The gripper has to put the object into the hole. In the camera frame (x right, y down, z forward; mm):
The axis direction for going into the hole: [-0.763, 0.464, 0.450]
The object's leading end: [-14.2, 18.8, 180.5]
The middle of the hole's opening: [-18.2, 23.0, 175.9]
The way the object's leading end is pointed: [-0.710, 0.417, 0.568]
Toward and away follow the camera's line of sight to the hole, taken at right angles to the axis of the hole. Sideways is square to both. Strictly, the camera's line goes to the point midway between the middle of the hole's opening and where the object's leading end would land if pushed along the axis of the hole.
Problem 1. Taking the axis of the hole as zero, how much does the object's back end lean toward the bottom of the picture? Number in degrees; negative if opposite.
1
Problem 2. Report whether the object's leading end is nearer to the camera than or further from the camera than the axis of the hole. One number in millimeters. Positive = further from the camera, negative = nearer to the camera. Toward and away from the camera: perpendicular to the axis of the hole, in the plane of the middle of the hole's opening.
6
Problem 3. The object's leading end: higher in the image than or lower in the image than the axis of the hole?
Higher
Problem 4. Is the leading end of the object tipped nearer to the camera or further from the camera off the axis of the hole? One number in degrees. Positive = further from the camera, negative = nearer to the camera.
8
